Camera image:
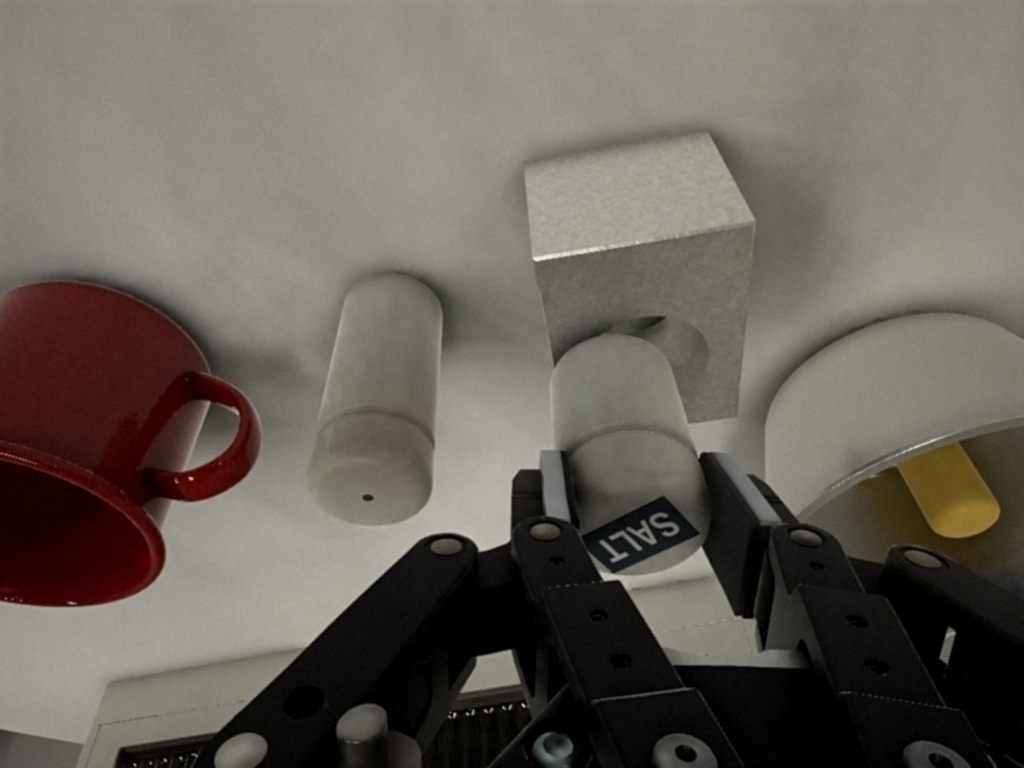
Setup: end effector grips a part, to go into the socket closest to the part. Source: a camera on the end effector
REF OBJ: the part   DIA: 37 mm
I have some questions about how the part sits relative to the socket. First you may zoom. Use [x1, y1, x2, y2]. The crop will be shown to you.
[380, 280, 850, 750]
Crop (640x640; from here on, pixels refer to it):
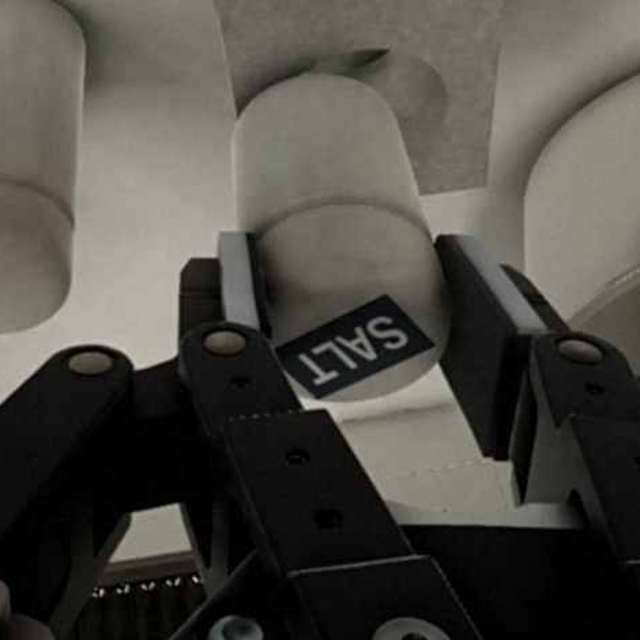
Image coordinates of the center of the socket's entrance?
[361, 115]
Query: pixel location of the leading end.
[313, 137]
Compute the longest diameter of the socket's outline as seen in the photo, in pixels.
175
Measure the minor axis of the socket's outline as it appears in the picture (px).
120
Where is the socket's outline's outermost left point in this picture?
[277, 133]
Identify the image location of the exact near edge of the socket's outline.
[348, 51]
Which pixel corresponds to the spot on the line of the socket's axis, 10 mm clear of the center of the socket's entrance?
[368, 146]
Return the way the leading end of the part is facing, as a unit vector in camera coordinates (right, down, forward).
[0.01, -0.61, 0.79]
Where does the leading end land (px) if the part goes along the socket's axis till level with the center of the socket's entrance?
[311, 125]
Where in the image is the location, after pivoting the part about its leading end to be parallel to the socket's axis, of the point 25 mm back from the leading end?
[330, 223]
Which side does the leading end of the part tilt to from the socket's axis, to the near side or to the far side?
Far side
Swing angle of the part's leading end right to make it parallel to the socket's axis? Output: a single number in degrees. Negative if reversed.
0
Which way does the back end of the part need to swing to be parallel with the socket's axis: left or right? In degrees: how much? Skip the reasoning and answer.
0 degrees
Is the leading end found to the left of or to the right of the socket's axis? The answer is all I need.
Left
